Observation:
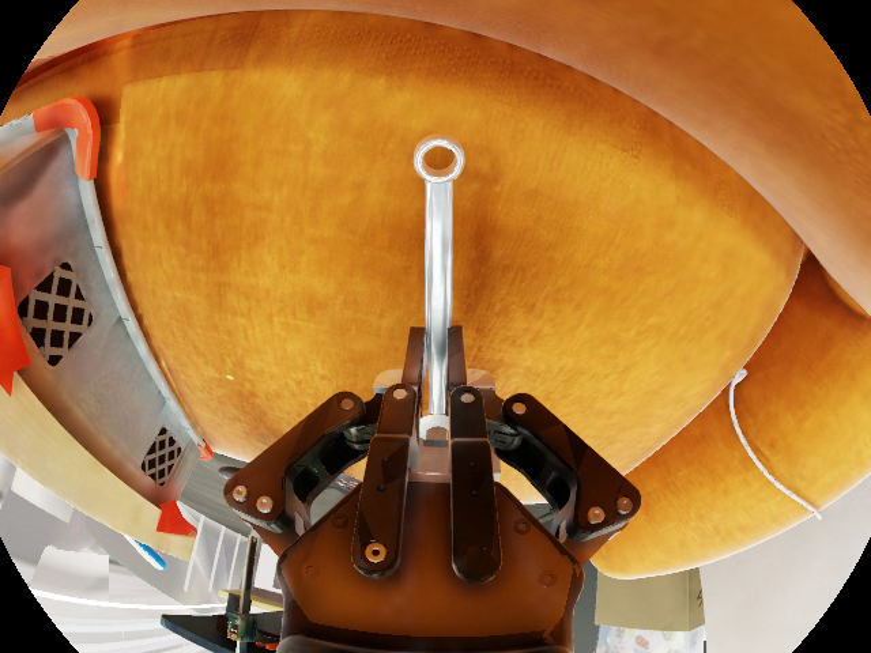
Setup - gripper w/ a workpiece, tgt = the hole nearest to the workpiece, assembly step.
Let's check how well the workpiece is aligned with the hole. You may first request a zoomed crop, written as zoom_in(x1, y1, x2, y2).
zoom_in(310, 300, 520, 510)
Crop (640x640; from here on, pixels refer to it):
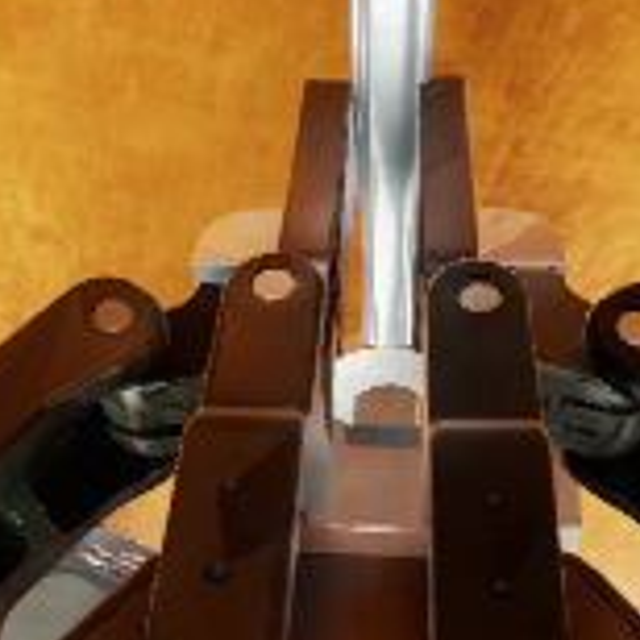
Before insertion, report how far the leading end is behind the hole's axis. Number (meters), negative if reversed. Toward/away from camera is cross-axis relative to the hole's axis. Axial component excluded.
-0.0093
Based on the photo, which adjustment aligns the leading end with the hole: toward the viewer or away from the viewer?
away
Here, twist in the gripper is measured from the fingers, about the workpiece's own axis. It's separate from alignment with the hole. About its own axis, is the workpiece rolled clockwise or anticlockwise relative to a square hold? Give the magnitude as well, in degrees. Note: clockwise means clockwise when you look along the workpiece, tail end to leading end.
3° anticlockwise
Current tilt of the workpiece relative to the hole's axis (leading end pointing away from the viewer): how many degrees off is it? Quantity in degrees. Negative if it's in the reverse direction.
-9
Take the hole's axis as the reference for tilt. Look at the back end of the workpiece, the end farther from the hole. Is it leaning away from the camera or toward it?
Away
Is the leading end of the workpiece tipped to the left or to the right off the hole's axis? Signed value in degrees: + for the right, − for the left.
-2
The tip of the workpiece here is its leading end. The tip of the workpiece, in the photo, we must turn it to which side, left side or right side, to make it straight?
right
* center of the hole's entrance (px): (406, 436)
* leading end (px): (388, 419)
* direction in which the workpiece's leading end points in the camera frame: [0.00, 0.81, 0.59]
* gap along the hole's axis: 0.0292 m
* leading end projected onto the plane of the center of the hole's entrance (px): (391, 473)
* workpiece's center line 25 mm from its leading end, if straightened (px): (386, 361)
